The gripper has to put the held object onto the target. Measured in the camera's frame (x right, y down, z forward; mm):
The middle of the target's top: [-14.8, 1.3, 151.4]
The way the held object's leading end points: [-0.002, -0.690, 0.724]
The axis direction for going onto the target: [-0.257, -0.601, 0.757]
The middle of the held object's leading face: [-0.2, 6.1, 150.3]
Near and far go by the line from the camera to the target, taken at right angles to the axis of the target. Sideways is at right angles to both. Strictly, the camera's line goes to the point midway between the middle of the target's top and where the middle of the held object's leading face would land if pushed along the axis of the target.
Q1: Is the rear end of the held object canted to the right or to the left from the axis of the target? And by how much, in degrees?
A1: 16° left
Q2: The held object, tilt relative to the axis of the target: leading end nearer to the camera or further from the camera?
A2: nearer
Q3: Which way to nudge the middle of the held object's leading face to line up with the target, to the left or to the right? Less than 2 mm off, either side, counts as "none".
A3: left
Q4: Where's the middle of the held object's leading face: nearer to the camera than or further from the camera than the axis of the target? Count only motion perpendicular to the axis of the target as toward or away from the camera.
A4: further
